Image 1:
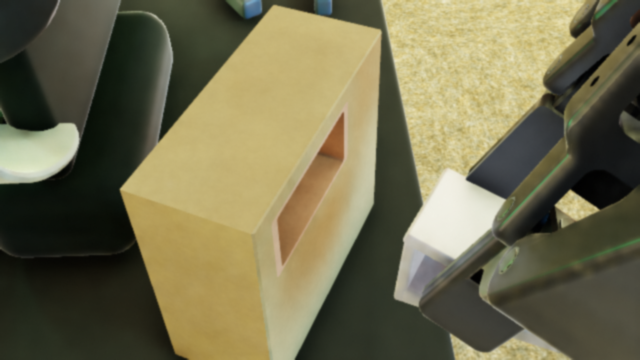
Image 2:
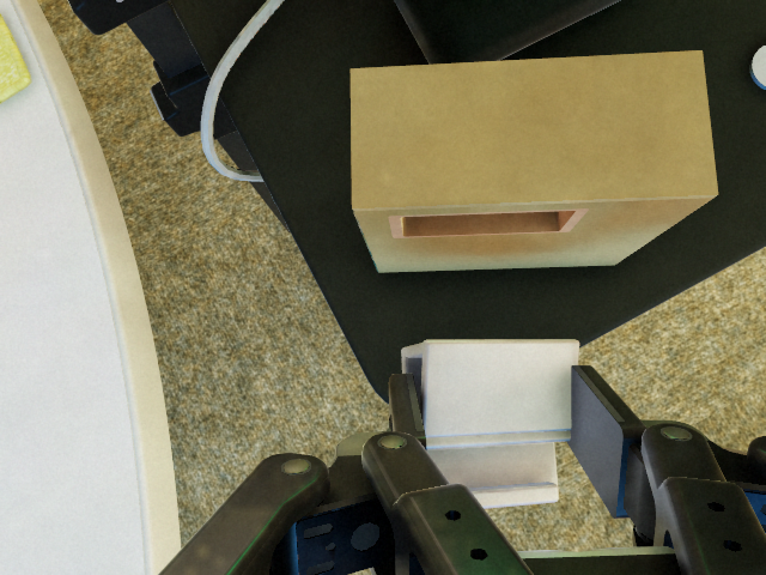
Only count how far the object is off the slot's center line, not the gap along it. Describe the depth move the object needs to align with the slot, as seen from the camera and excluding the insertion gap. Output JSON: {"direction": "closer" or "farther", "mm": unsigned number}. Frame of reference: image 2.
{"direction": "closer", "mm": 4}
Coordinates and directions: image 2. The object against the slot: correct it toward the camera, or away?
toward the camera
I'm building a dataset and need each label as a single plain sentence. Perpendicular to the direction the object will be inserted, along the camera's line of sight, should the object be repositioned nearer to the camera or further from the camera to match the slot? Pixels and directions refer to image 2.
It should be repositioned nearer to the camera.
